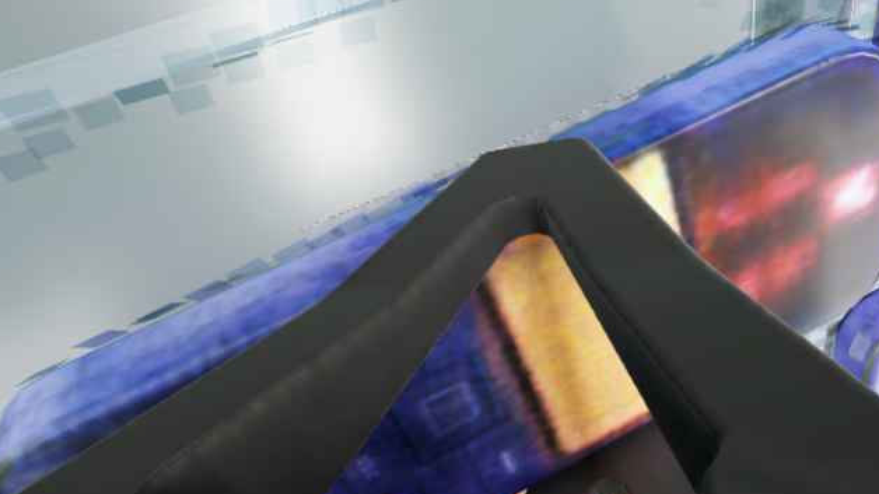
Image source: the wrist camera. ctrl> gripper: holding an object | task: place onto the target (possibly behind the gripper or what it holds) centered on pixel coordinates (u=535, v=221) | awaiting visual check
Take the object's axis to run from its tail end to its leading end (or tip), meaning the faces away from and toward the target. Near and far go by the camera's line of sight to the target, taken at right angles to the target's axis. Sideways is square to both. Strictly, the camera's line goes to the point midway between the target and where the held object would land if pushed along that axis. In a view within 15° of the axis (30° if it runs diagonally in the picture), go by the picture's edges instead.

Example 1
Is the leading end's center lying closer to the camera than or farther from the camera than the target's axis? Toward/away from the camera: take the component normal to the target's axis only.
Closer
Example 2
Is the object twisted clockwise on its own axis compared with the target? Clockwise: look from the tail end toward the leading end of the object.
No
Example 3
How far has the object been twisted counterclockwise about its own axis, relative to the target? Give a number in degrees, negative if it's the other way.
2
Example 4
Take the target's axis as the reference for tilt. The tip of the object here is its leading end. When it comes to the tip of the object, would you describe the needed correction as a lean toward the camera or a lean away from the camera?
Toward
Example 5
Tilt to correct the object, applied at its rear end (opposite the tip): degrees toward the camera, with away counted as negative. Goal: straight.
-4°
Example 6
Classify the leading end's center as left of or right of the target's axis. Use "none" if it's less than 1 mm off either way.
Left
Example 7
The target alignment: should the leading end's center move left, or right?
Right
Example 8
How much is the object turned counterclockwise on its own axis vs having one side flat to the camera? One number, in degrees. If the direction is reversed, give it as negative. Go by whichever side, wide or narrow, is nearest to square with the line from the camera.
-13
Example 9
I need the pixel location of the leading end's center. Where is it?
[540, 276]
